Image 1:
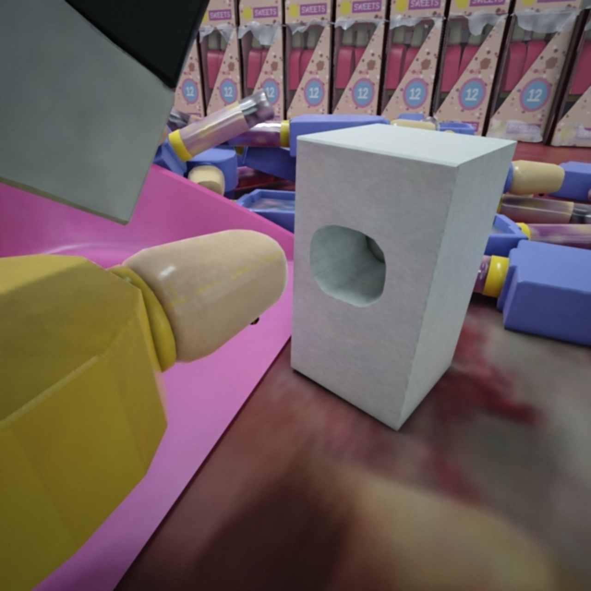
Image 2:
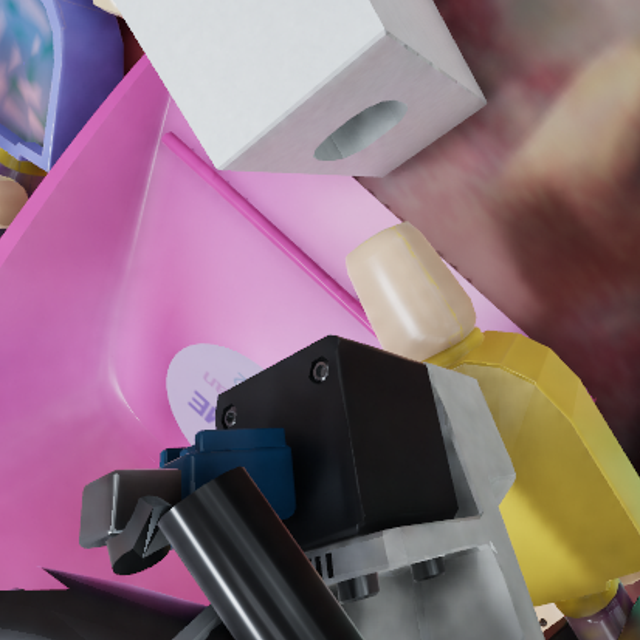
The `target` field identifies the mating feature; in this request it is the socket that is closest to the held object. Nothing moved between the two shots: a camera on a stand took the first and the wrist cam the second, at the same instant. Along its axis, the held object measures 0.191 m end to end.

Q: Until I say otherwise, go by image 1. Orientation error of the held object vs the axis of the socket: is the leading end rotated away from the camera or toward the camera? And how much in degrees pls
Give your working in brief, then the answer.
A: If it were straight, the held object would be seen about 51° from end-on
It's seen about 51° from end-on
Its rear end leans 51 - 51 = 0°
Answer: 0°

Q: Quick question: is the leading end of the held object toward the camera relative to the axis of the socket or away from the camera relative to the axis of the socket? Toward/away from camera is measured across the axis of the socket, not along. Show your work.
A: Image 1: leading end at (264, 260), socket at (345, 266)
Image 2: leading end at (375, 236), socket at (361, 132)
Let g be the gap along the axis, d the offset away from image 1's camera, and s the offset downward in image 1
s ≈ -11.7 mm
In image 1 it looks 18.0 mm out along the axis: 0.65 g + 0.76 d + 0.06 s = 18.0
In image 2 it looks 24.1 mm out along the axis: 0.95 g + 0.26 d + 0.16 s = 24.1
Solving: g = 26.9 mm, d = 1.6 mm
Answer: Away

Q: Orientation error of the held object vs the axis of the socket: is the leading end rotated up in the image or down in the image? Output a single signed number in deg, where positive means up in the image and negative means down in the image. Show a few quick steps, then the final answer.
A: Leading end at (264, 260)
50 mm back along its center line: (72, 351)
If it were straight, that would be at (70, 346)
The difference has a component of 5.7 px down in the image
At about 5.48 px/mm, that's 5.7 / 5.48 = 1.0 mm
Its rear end leans asin(1.0 / 50) = 1° that way, so its leading end points up in the image
Answer: 1
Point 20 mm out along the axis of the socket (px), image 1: (303, 289)
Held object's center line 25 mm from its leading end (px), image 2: (422, 315)
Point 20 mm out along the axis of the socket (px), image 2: (398, 197)
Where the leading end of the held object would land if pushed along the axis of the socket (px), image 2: (323, 147)
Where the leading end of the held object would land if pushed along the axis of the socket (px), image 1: (324, 234)

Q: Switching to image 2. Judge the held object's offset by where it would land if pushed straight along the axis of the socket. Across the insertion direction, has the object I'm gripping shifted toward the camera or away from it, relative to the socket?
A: It has shifted toward the camera.

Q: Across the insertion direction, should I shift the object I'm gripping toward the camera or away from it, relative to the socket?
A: I should shift it away from the camera.
